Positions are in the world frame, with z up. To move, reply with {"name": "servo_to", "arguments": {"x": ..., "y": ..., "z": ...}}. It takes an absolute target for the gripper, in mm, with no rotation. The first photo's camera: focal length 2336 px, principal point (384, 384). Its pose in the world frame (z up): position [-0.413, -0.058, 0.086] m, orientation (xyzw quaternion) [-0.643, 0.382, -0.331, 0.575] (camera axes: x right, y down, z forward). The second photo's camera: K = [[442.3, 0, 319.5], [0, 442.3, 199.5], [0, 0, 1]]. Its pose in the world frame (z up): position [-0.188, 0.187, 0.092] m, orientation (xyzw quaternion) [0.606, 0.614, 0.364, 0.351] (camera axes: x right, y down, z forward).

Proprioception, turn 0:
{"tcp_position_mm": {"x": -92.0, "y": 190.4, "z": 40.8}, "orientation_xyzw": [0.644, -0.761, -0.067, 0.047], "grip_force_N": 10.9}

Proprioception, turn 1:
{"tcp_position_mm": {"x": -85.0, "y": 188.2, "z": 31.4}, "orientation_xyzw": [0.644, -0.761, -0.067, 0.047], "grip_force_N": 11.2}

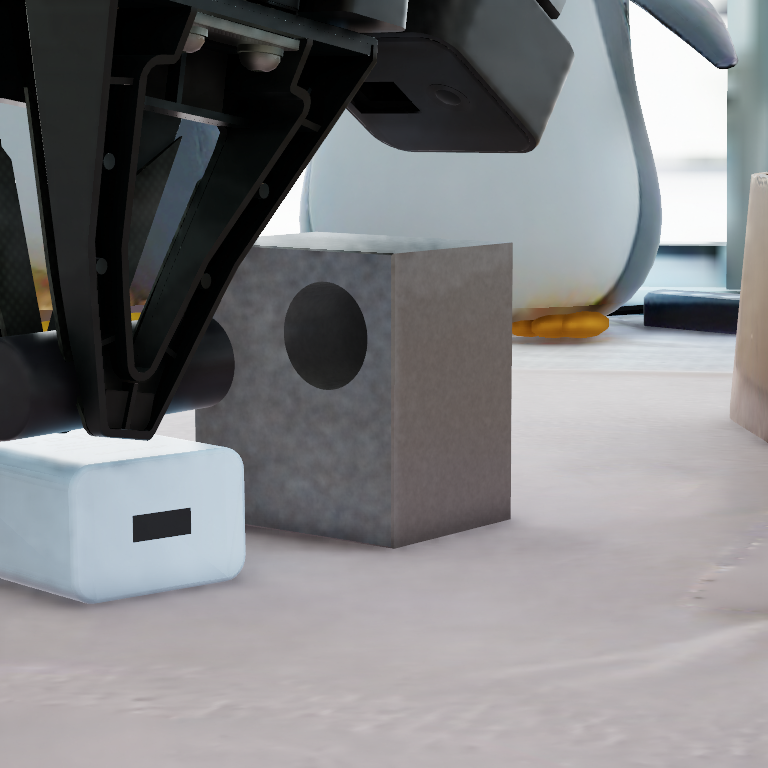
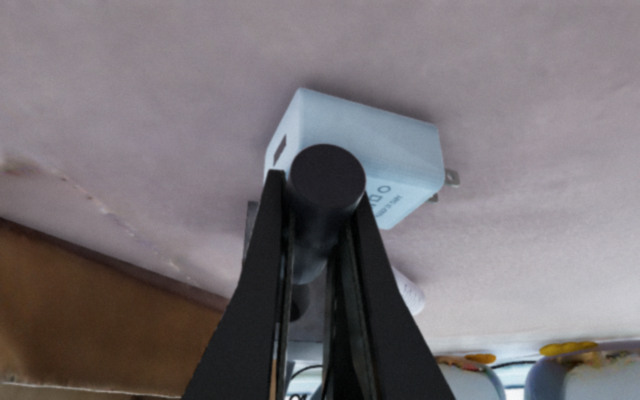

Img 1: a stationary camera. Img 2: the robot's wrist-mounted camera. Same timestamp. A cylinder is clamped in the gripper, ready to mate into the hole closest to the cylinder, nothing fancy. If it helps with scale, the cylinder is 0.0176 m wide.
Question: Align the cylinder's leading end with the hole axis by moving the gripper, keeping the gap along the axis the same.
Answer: {"name": "servo_to", "arguments": {"x": -85.1, "y": 187.4, "z": 33.0}}

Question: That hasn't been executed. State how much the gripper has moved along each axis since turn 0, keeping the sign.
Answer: {"x": 7.0, "y": -2.2, "z": -9.4}

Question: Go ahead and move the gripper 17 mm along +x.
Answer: {"name": "servo_to", "arguments": {"x": -68.0, "y": 188.2, "z": 31.4}}
